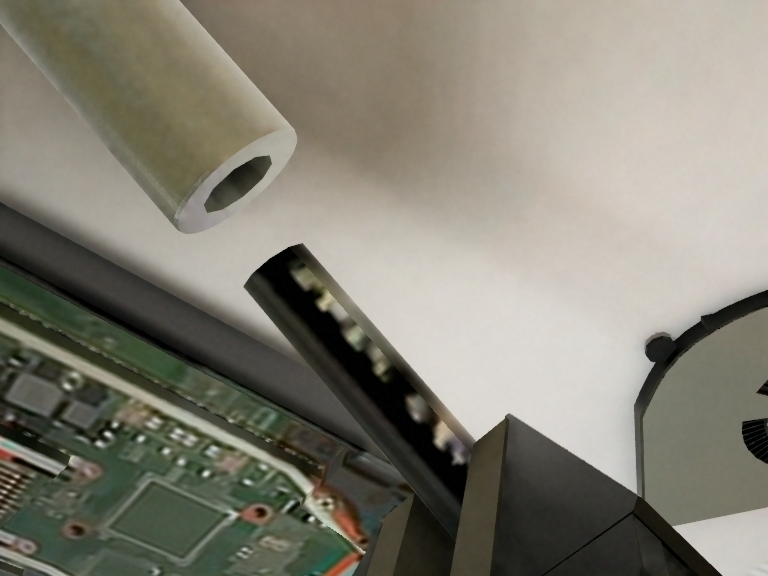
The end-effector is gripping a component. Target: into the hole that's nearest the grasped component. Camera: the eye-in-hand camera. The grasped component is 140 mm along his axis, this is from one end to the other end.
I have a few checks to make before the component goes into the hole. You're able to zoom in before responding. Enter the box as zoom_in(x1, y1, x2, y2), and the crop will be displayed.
zoom_in(120, 40, 540, 460)
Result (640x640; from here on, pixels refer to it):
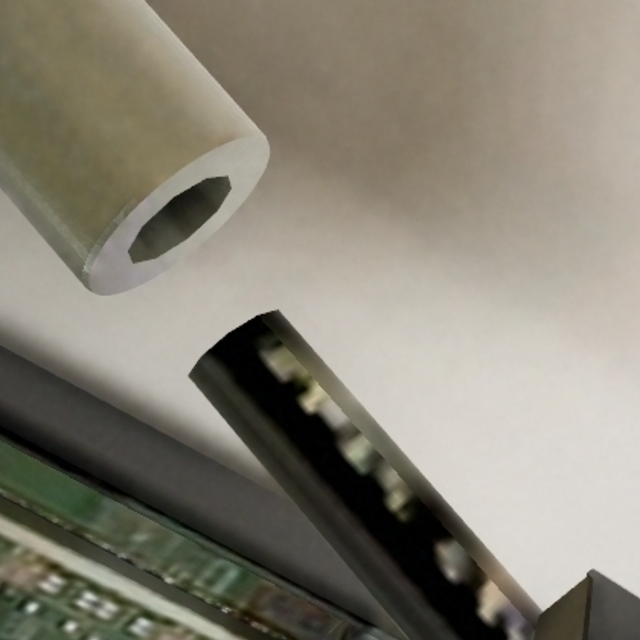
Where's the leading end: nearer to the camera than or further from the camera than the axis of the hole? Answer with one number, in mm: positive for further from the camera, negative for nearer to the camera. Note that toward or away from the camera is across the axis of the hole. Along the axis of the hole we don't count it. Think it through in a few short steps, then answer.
Leading end at (234, 342), hole at (181, 218)
Gap along the axis ≈ 10.9 mm
Pushed straight in, it lands at (155, 252)
Its miss has a component of 8.8 px further from the camera
Scale that way ≈ 3.47 px/mm
Offset = 8.8 / 3.47 = 2.5 mm
=> +2.5
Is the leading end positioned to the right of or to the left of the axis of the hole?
Left
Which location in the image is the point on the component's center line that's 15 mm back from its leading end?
(345, 471)
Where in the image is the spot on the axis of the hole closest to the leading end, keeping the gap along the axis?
(262, 310)
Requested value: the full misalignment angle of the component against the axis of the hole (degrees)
1
